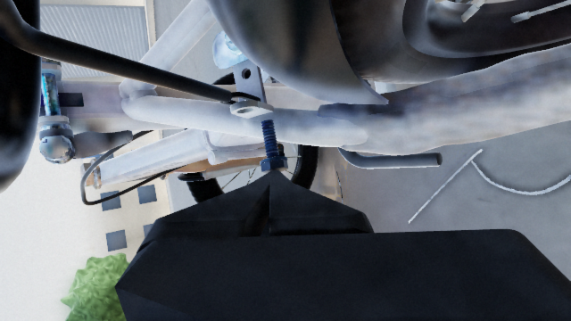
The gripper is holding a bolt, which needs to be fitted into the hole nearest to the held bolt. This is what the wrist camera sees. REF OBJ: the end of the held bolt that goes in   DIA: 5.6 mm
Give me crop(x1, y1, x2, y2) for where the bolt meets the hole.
crop(220, 80, 330, 190)
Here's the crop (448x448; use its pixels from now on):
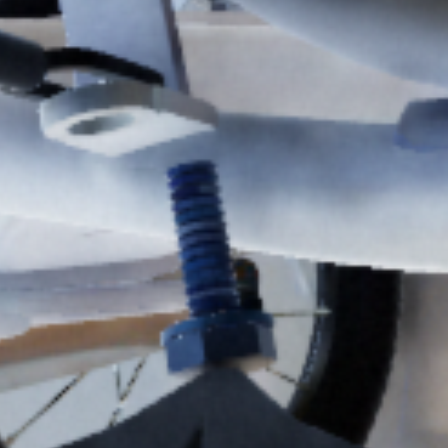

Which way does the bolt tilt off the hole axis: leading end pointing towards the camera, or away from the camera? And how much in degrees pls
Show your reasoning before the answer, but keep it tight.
If it were straight, the bolt would be seen about 78° from end-on
It's seen about 71° from end-on
Its back end leans 78 - 71 = 7° towards the camera, so its leading end points away from the camera
=> Away, 7°

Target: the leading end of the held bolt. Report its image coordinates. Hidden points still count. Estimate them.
x=191, y=171

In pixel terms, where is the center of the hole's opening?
x=101, y=124

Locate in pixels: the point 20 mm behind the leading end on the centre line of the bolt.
x=221, y=353

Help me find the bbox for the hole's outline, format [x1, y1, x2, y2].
[67, 114, 135, 134]

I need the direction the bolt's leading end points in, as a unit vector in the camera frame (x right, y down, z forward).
[-0.17, -0.96, 0.20]

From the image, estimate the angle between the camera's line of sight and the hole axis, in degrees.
75°

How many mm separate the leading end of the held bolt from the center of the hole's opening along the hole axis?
6.1 mm

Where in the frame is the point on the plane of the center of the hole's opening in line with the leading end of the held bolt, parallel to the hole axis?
x=181, y=115

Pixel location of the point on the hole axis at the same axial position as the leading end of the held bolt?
x=111, y=180
